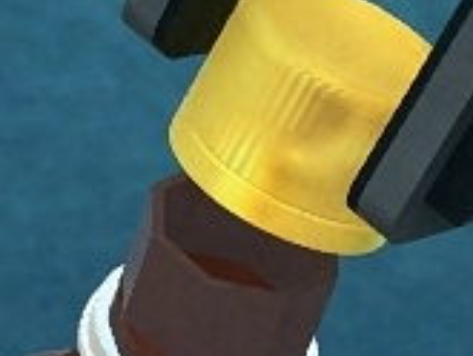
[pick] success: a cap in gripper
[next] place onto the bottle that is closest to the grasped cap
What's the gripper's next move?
Swing the cap's top 7.2 degrees to the left and 13.8 degrees nearer to the camera, pivoting on its bottom. Shift the cap 1 mm to the left and 2 mm nearer to the camera. Then slide it straight on.
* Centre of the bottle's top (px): (247, 229)
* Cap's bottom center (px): (275, 178)
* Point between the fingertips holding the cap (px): (320, 76)
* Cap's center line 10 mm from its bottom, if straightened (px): (300, 113)
